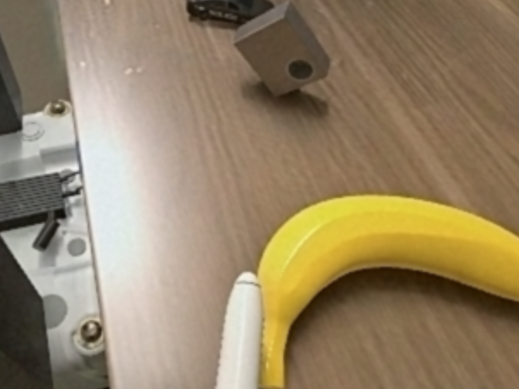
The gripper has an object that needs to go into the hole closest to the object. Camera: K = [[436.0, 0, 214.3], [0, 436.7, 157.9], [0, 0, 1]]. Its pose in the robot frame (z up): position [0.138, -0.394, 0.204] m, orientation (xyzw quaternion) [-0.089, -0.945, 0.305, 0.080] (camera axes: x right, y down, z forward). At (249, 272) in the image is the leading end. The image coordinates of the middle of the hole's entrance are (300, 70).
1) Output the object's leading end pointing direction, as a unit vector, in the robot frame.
[-0.34, -0.94, 0.05]
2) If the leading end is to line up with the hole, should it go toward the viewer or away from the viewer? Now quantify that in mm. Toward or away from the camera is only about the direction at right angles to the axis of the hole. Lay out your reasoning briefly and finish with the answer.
Leading end at (249, 272), hole at (300, 70)
Gap along the axis ≈ 151.1 mm
Pushed straight in, it lands at (309, 53)
Its miss has a component of 18.3 px toward the viewer
Scale that way ≈ 1.26 px/mm
Offset = 18.3 / 1.26 = 14.5 mm
So: Away, 14.5 mm
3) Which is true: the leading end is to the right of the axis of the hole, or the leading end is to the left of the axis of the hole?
Right
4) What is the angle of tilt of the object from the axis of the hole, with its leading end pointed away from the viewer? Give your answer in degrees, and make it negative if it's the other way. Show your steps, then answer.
If it were straight, the object would be seen about 66° from end-on
It's seen about 70° from end-on
Its rear end leans 70 - 66 = 4° away from the viewer, so its leading end points toward the viewer
So: -4
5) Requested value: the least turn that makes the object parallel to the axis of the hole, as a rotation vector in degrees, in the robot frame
[3, -2, -10]
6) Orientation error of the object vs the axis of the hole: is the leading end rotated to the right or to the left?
Left
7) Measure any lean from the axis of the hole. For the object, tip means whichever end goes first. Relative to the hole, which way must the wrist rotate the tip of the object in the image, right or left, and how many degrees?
Right, 10 degrees
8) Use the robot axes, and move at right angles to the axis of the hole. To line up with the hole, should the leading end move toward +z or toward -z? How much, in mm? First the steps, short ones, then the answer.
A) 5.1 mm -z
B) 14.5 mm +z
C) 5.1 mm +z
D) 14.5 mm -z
Move to the right ≈ -2.9 mm, along [-0.87, 0.50, 0.04]
Move away from the viewer ≈ 14.4 mm, along [-0.04, 0.02, -1.00]
z: -2.9 × 0.04 + 14.4 × -1.0 = -14.5 mm
So: D
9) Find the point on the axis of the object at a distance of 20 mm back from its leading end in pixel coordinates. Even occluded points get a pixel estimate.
(244, 320)
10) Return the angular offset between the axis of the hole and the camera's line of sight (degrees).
40°
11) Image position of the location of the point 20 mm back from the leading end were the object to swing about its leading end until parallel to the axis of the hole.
(236, 318)
